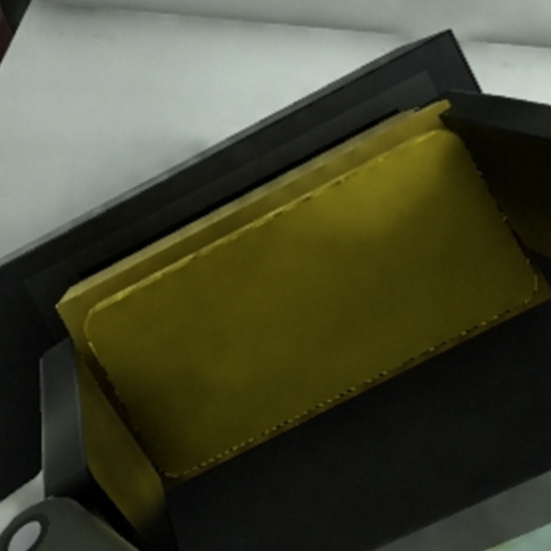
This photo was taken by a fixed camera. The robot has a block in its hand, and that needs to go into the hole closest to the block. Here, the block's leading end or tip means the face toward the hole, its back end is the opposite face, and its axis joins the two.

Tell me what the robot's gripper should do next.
Swing the block's back end 4 degrees toward the bottom of the picture, pivoting on its leading end. Then push it straight in.
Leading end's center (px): (275, 283)
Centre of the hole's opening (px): (270, 278)
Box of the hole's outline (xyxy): [65, 107, 483, 438]
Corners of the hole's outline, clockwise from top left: (65, 280), (397, 107), (483, 276), (151, 438)
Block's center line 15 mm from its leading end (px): (293, 296)
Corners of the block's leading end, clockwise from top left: (69, 287), (399, 112), (489, 278), (154, 448)
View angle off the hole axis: 15 degrees
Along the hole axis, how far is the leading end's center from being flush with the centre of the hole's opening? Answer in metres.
Can't tell exactly from nearly end-on: roughly 0.0000 to 0.0100 m. A side view would help.
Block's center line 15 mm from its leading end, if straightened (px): (293, 303)
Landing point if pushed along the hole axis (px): (271, 278)
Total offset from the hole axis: 0.0001 m
